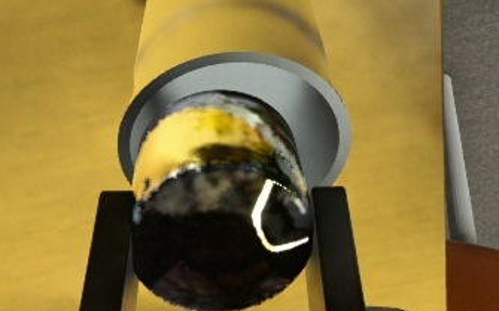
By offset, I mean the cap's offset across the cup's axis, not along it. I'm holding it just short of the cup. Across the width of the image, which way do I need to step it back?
To the right.

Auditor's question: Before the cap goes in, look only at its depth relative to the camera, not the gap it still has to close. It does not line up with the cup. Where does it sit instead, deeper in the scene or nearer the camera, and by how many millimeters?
Nearer the camera, 3.2 mm

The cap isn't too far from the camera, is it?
No, it isn't.

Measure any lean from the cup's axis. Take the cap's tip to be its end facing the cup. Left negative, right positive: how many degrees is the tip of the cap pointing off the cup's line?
-1.6°

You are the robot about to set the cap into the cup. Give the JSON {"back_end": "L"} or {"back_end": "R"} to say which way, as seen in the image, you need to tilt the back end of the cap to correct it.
{"back_end": "L"}

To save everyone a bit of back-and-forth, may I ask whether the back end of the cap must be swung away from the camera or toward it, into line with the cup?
Away

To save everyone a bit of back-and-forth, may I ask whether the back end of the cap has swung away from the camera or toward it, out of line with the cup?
Toward

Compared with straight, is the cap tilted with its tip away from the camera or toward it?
It's tilted with its tip away from the camera.
